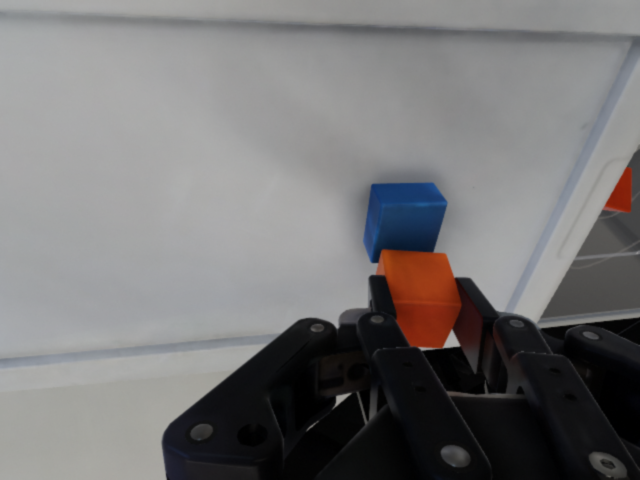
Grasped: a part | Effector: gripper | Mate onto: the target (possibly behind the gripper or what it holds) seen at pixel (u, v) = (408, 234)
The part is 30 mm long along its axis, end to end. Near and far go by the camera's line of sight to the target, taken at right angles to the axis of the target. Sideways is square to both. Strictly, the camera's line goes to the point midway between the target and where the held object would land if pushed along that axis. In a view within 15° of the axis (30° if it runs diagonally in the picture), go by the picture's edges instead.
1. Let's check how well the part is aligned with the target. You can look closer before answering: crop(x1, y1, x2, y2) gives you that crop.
crop(320, 180, 500, 360)
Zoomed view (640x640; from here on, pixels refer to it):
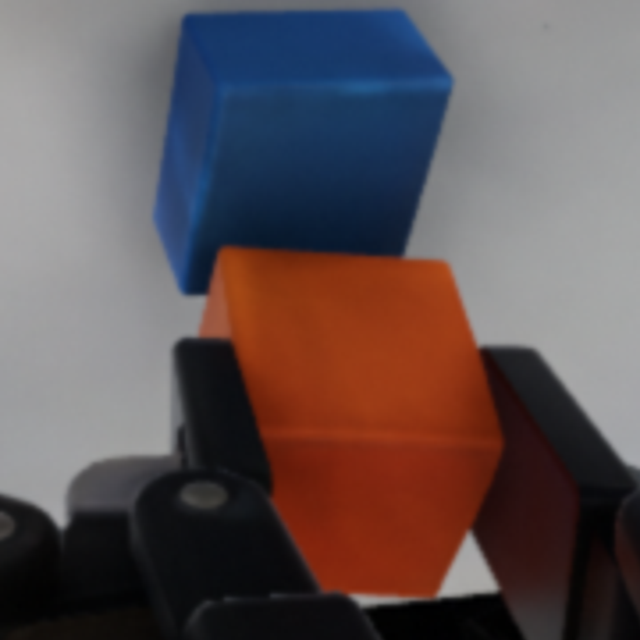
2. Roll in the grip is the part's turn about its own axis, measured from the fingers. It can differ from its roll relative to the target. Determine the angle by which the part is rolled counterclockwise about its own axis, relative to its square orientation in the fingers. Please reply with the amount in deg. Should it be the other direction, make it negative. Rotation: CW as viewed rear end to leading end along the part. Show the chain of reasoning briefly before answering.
Across its leading end, its midline runs from (197, 326) to (418, 340)
Square in the fingers, that would run from (196, 334) to (421, 332)
So it's rolled about 5° clockwise
Answer: -5
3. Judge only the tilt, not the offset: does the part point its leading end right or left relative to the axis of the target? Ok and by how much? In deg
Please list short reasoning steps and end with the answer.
Leading end at (308, 333)
30 mm back along its center line: (349, 523)
If it were straight, that would be at (394, 513)
The difference has a component of 43.9 px left
At about 8.89 px/mm, that's 43.9 / 8.89 = 4.9 mm
Its rear end leans asin(4.9 / 30) = 9° that way, so its leading end points right
Answer: right, 9 deg
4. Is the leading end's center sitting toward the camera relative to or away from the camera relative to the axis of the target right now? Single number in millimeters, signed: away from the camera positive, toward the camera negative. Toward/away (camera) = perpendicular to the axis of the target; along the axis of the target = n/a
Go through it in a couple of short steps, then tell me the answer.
Leading end at (308, 333), target at (315, 194)
Gap along the axis ≈ 4.3 mm
Pushed straight on, it lands at (298, 311)
Its miss has a component of 97.8 px away from the camera
Scale that way ≈ 5.57 px/mm
Offset = 97.8 / 5.57 = 17.6 mm
Answer: +17.6
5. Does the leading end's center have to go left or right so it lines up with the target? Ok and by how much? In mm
right, 8.5 mm
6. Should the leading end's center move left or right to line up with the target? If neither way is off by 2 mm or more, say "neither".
right
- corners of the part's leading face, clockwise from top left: (218, 242), (451, 256), (389, 415), (179, 403)
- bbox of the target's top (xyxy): [179, 77, 463, 302]
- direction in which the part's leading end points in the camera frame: [0.01, -0.66, 0.76]
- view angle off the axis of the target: 43 deg
